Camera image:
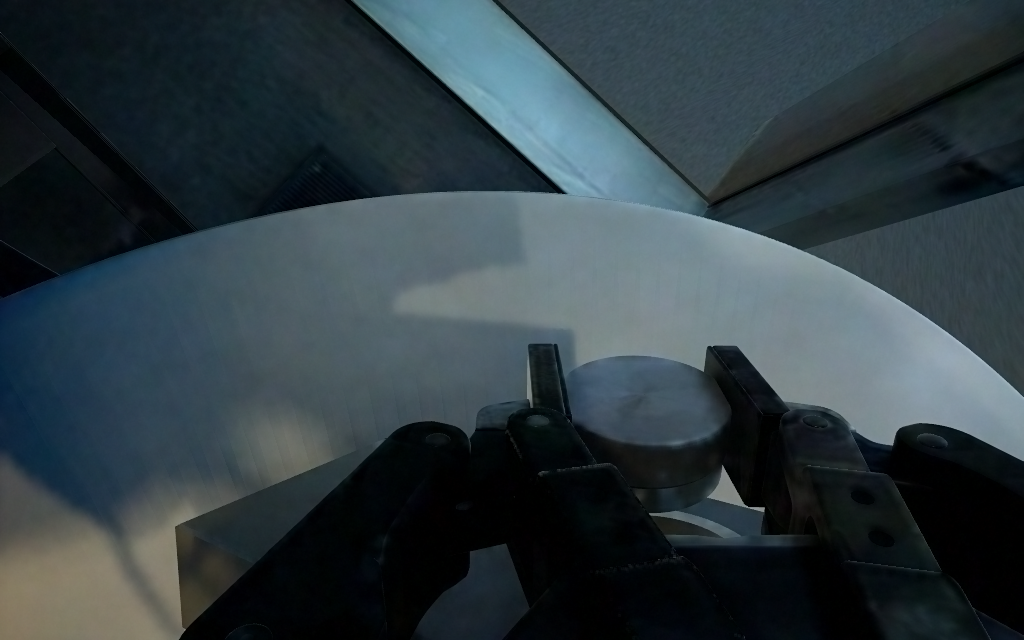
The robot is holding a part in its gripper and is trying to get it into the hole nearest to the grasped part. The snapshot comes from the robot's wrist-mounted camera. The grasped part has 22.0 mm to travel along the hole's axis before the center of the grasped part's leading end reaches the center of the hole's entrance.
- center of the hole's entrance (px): [657, 555]
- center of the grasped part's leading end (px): [638, 459]
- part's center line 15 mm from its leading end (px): [641, 405]
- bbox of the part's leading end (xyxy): [558, 415, 721, 513]
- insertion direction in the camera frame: [-0.02, 0.98, 0.19]
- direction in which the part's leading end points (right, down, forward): [0.02, 0.91, 0.42]
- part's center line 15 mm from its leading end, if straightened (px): [642, 398]
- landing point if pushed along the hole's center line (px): [633, 545]

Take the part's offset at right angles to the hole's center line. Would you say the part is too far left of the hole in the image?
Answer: Yes

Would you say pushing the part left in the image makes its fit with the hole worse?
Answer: Yes

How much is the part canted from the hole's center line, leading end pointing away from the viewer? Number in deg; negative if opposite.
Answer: 14

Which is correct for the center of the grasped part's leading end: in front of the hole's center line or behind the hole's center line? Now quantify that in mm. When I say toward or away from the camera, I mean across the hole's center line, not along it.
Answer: behind, 3.2 mm

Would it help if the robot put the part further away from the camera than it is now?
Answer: No
